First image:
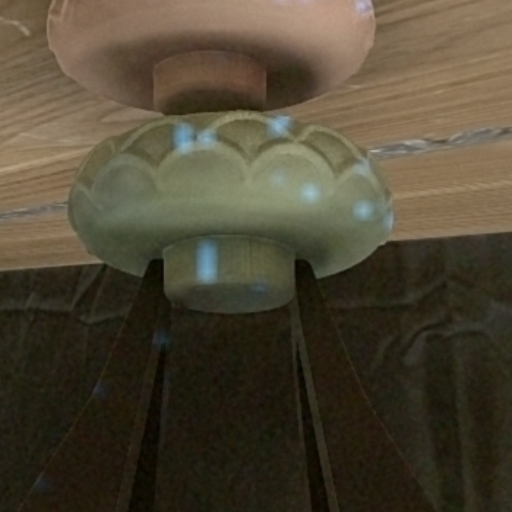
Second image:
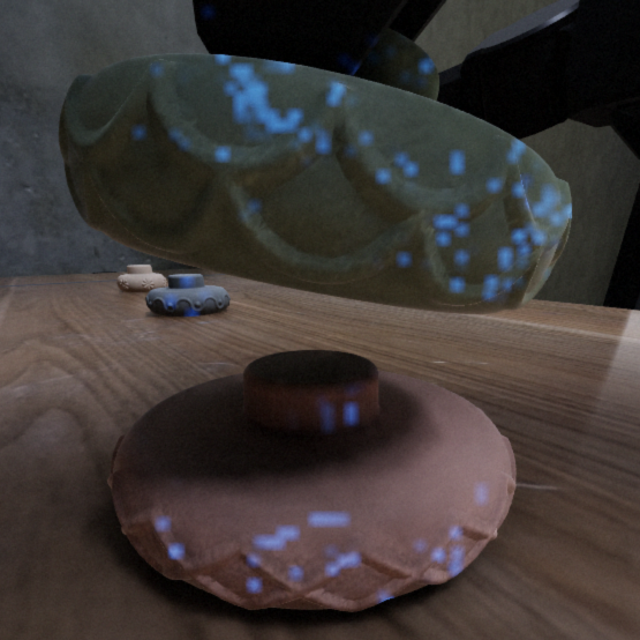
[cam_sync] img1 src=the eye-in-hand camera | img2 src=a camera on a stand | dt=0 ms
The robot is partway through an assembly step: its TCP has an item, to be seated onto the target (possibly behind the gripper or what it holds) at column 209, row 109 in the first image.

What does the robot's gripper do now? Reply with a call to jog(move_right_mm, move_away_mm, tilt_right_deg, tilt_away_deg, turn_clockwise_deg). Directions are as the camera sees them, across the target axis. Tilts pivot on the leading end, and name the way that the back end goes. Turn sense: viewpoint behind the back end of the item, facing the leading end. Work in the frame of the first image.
jog(-3.9, 0.6, 0, 11, 0)
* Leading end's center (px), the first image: (227, 176)
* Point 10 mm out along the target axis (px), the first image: (209, 150)
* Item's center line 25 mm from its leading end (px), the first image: (229, 292)
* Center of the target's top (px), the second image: (310, 364)
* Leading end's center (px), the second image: (311, 273)
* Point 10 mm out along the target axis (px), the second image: (309, 308)
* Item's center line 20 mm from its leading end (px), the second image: (336, 119)
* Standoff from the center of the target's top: 16.1 mm
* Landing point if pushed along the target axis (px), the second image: (312, 370)
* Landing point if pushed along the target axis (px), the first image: (226, 108)
